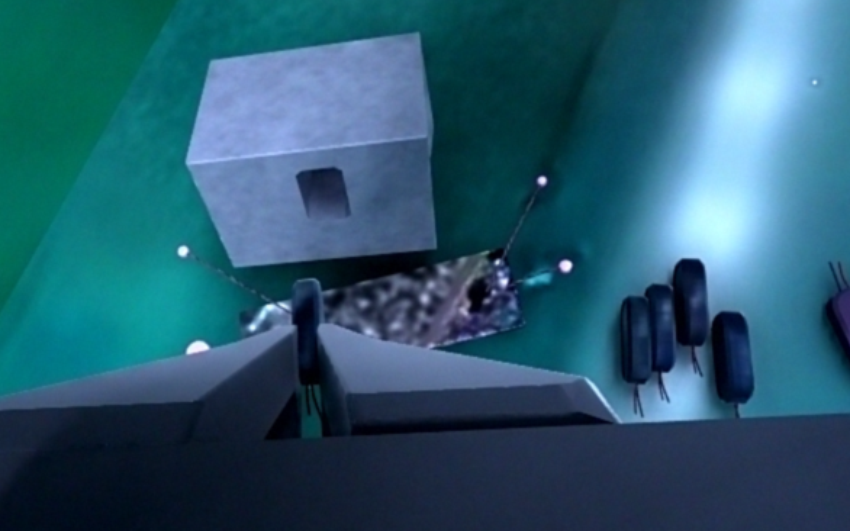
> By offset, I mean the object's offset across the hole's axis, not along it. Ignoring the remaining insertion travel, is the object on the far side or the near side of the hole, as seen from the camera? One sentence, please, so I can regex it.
It is on the near side.

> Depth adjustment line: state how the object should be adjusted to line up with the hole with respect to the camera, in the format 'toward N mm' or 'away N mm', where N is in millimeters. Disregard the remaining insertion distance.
away 1.0 mm

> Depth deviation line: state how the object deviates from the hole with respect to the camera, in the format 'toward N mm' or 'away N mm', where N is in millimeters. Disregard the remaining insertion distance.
toward 1.0 mm

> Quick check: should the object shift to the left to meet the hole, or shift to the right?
It should shift to the right.

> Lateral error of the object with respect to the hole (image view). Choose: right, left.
Left

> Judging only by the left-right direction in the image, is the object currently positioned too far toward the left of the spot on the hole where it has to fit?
Yes

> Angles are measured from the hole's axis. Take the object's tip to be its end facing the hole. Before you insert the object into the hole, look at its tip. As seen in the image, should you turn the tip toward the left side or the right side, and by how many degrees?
The right side, 4 degrees

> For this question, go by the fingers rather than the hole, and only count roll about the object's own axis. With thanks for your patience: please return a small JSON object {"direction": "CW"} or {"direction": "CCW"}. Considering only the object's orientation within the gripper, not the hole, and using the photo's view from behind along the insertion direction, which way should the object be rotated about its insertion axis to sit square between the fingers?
{"direction": "CW"}
